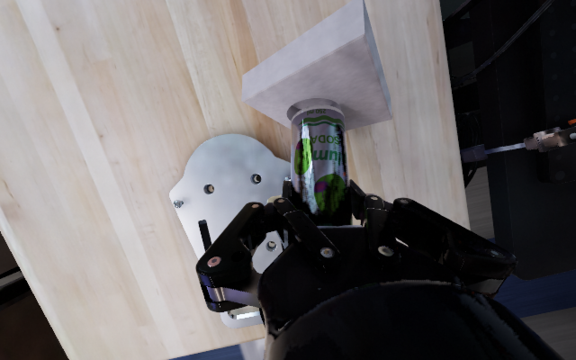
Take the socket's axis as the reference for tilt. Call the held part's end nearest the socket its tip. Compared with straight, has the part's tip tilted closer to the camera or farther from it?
Farther from the camera.
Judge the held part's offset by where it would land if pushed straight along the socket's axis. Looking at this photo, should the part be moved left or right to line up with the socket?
It should be moved left.
